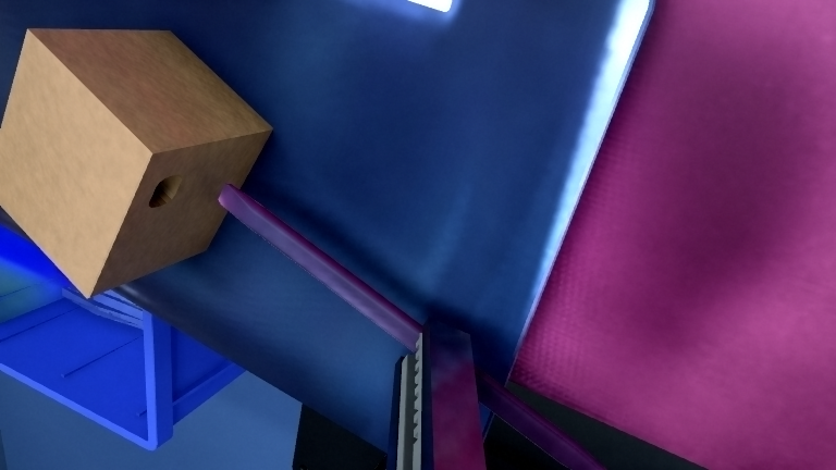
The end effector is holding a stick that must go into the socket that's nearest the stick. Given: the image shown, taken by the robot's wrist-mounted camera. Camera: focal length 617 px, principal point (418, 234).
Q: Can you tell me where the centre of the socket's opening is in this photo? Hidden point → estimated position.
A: (165, 191)
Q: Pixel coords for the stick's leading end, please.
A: (222, 191)
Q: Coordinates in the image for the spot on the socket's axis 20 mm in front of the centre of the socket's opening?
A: (213, 239)
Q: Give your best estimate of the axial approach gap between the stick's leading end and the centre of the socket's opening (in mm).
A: 12 mm
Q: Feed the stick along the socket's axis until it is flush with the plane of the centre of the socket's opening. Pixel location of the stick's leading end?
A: (194, 163)
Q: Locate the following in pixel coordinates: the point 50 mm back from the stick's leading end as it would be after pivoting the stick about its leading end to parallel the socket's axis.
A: (348, 315)
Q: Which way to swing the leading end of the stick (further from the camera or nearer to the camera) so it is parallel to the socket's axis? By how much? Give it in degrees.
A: Further, 1 degree
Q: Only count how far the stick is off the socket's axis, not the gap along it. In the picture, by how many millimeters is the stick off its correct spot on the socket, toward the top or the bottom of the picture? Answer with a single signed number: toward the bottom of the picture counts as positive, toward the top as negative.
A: -11 mm
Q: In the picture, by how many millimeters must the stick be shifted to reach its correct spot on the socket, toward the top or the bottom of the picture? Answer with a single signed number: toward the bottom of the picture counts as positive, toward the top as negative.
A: +11 mm
